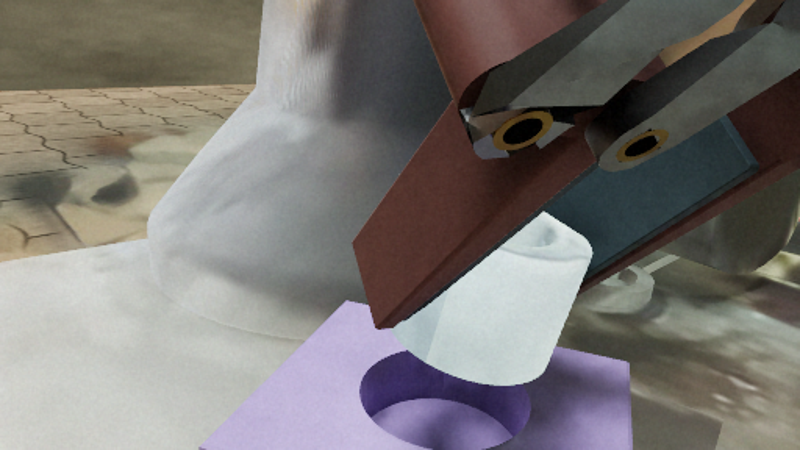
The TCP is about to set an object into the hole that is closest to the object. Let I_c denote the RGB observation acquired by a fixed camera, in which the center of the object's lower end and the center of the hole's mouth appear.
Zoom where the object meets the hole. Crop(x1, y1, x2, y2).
crop(260, 30, 680, 450)
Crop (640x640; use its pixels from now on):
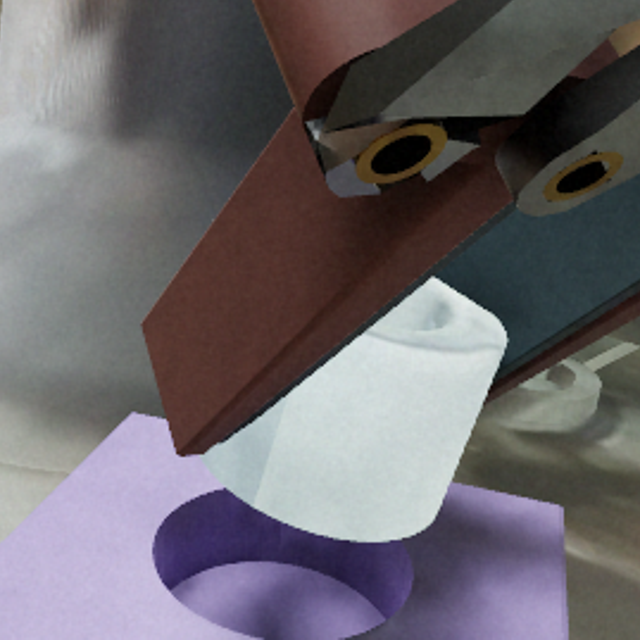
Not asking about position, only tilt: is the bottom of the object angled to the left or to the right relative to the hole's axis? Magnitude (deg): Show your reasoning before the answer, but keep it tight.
Bottom at (315, 457)
10 mm back along its center line: (335, 400)
If it were straight, that would be at (322, 397)
The difference has a component of 13.2 px to the right
At about 6.93 px/mm, that's 13.2 / 6.93 = 1.9 mm
Its back end leans asin(1.9 / 10) = 11° that way, so its bottom points to the left
Answer: 11° left
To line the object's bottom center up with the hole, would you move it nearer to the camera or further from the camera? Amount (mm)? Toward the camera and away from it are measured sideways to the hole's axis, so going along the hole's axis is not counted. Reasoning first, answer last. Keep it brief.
Bottom at (315, 457), hole at (281, 552)
Gap along the axis ≈ 17.7 mm
Pushed straight in, it lands at (305, 557)
Its miss has a component of 1.8 px nearer to the camera
Scale that way ≈ 3.78 px/mm
Offset = 1.8 / 3.78 = 0.5 mm
Answer: 0.5 mm further
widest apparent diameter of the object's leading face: 259 px
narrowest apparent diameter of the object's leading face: 127 px
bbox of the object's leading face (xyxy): [193, 391, 438, 541]
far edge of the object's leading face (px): (320, 400)
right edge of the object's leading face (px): (439, 494)
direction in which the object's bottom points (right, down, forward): [-0.24, 0.90, 0.37]
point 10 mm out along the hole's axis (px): (287, 497)
